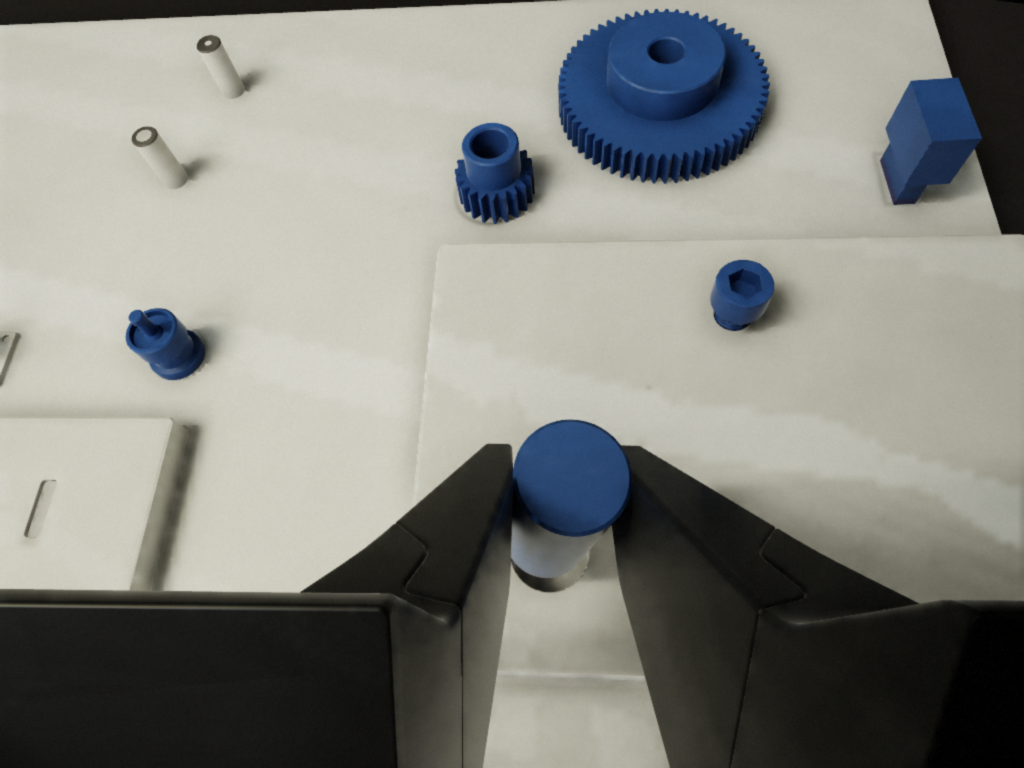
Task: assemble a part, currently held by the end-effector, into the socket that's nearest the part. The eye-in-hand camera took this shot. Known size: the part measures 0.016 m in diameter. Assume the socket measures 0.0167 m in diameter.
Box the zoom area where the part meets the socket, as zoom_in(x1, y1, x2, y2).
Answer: zoom_in(420, 390, 660, 630)
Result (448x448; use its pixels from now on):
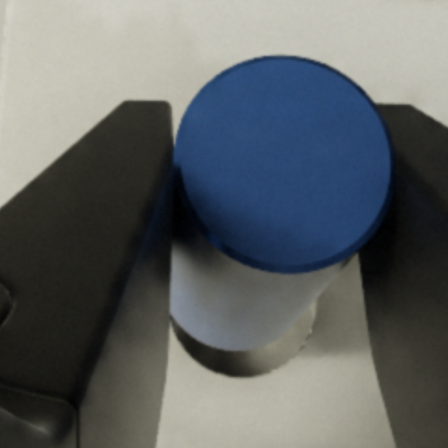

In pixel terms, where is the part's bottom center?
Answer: [234, 273]

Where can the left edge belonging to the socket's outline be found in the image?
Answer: [168, 302]

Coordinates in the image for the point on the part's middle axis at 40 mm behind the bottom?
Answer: [273, 188]

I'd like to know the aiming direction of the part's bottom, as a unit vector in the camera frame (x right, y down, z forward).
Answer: [-0.03, 0.37, 0.93]

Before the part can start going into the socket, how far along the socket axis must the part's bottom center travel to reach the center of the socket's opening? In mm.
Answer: Unclear when looking along the axis: about 5 to 22 mm. A look from the side would settle it.

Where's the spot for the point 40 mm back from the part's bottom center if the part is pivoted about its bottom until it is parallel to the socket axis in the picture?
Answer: [218, 155]

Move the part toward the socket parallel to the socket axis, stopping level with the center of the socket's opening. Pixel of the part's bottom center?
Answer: [238, 300]

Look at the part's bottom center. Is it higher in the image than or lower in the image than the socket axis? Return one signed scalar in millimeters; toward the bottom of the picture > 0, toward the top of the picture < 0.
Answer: -0.1

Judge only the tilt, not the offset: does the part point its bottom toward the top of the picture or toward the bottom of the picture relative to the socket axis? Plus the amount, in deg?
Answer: up, 4°

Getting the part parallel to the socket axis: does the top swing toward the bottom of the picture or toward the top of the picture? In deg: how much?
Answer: up, 4°

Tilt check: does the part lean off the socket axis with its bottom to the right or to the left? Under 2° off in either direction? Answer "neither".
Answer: left

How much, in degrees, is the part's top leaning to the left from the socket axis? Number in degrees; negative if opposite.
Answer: -6
